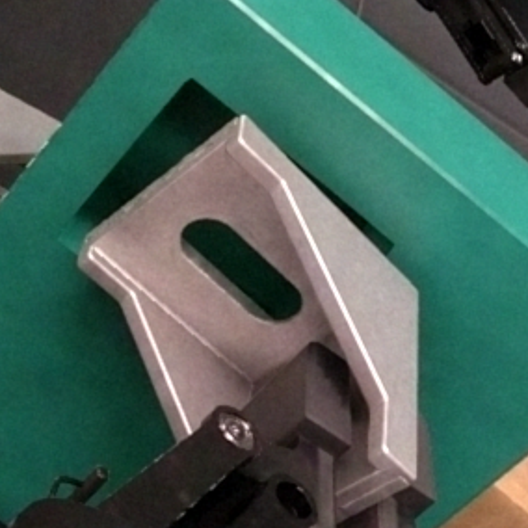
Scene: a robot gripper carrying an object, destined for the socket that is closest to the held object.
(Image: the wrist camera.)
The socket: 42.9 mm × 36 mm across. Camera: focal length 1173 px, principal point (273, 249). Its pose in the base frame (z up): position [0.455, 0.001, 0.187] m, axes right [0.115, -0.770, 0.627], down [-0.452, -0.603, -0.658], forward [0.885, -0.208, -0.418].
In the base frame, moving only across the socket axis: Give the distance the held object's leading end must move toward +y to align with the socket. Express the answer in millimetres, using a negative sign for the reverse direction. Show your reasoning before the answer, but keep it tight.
Move to the right ≈ -4.7 mm, along [0.00, -0.92, 0.40]
Move further from the camera ≈ 1.1 mm, along [0.00, -0.40, -0.92]
y: -4.7 × -0.92 + 1.1 × -0.4 = 3.9 mm
Final answer: 3.9

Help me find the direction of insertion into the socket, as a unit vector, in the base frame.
[1.00, 0.00, 0.00]

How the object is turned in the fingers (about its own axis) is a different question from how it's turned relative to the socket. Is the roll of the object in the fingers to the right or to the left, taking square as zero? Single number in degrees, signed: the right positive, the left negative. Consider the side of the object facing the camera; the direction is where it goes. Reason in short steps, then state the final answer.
Across its leading end, its midline runs from (173, 180) to (334, 328)
Square in the fingers, that would run from (162, 191) to (345, 319)
So it's rolled about 8° to the right
Final answer: 8

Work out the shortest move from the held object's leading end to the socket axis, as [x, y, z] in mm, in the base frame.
[0.0, 3.9, -2.9]

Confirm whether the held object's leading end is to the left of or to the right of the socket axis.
Right

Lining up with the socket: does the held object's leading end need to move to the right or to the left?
Left

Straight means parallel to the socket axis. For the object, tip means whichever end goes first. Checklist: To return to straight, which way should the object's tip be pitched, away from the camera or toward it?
The tip should be pitched 9° away from the camera.

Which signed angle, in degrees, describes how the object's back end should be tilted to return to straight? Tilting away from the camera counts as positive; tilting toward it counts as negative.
-9°

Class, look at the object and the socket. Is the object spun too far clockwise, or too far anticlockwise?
clockwise

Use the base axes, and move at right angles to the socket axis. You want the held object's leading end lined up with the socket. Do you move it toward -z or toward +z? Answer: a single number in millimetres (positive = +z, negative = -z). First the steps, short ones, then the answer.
Move to the right ≈ -4.7 mm, along [0.00, -0.92, 0.40]
Move further from the camera ≈ 1.1 mm, along [0.00, -0.40, -0.92]
z: -4.7 × 0.4 + 1.1 × -0.92 = -2.9 mm
Final answer: -2.9
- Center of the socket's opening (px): (228, 244)
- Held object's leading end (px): (256, 257)
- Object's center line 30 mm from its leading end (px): (227, 390)
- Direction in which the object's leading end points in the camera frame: [0.12, -0.59, 0.80]
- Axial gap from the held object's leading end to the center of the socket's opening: 3.2 mm
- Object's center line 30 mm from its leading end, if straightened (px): (227, 361)
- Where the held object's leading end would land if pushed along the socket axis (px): (259, 247)
